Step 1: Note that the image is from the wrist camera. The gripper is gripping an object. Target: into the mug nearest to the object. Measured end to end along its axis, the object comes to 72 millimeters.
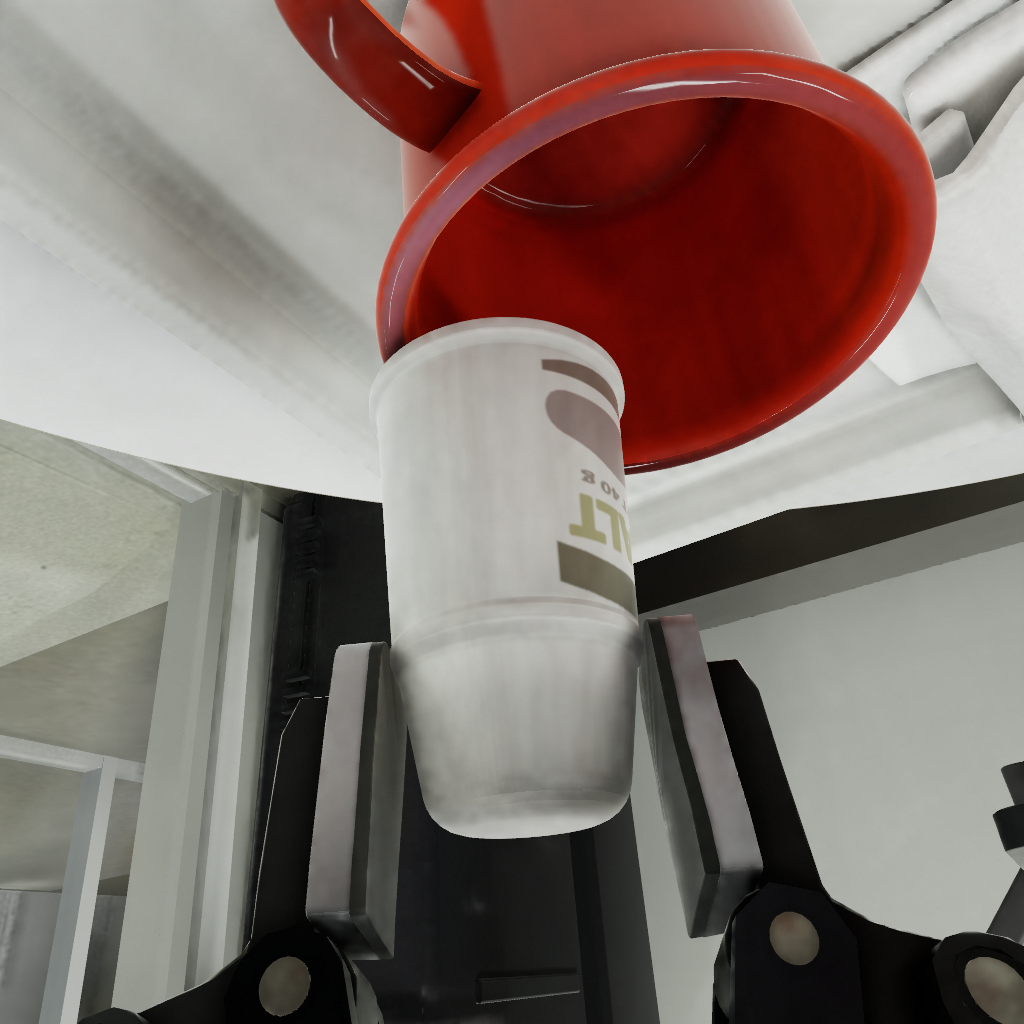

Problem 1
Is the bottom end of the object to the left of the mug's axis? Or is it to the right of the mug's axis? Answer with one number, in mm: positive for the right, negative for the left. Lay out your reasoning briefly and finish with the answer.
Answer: Leading end at (497, 404), mug at (652, 329)
Gap along the axis ≈ 2.9 mm
Pushed straight in, it lands at (495, 392)
Its miss has a component of 165.2 px to the left
Scale that way ≈ 5.7 px/mm
Offset = 165.2 / 5.7 = 29.0 mm
Answer: -29.0
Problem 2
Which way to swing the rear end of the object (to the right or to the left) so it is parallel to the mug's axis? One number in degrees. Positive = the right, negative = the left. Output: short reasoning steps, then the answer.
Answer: Leading end at (497, 404)
50 mm back along its center line: (518, 670)
If it were straight, that would be at (524, 667)
The difference has a component of 8.0 px to the left
At about 6.64 px/mm, that's 8.0 / 6.64 = 1.2 mm
Its rear end leans asin(1.2 / 50) = 1° that way, so its leading end points to the right
Answer: 1
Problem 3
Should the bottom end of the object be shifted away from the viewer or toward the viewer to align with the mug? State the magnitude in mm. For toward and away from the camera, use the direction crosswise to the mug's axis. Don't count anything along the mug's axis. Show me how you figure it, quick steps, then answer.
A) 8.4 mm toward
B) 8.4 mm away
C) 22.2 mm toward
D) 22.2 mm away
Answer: Leading end at (497, 404), mug at (652, 329)
Gap along the axis ≈ 2.9 mm
Pushed straight in, it lands at (495, 392)
Its miss has a component of 31.6 px away from the viewer
Scale that way ≈ 3.76 px/mm
Offset = 31.6 / 3.76 = 8.4 mm
Answer: A
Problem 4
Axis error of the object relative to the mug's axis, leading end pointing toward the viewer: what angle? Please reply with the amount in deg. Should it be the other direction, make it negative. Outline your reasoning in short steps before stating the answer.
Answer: If it were straight, the object would be seen about 51° from end-on
It's seen about 53° from end-on
Its rear end leans 53 - 51 = 2° away from the viewer, so its leading end points toward the viewer
Answer: 2
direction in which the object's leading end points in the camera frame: [-0.07, -0.87, 0.49]
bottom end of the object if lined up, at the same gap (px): (655, 342)
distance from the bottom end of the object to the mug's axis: 30.2 mm
